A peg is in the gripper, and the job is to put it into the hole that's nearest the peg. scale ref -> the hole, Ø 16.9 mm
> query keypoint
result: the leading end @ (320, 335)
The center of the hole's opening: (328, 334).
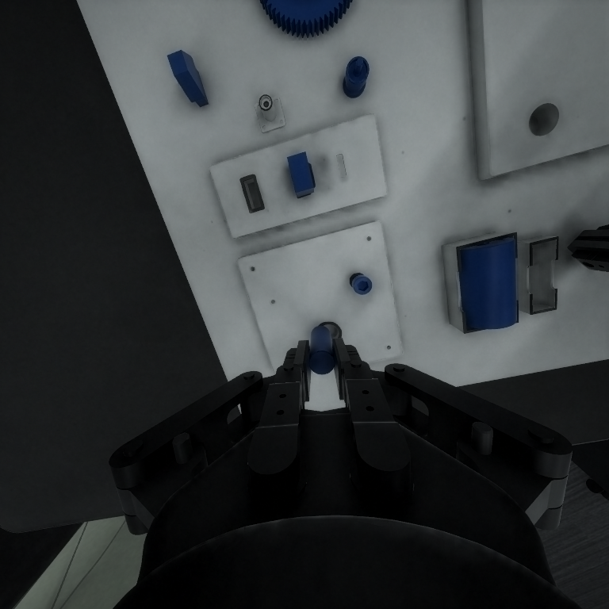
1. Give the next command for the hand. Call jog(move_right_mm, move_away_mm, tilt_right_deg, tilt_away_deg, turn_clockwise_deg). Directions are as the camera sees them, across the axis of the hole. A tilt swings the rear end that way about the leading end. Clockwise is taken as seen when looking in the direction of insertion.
jog(6.6, 0.8, 0, 4, 0)
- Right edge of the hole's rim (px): (339, 333)
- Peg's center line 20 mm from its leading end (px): (321, 344)
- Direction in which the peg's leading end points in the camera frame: [0.05, -0.21, 0.98]
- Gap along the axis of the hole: 3 mm
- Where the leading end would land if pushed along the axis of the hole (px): (320, 333)
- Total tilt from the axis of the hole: 4°
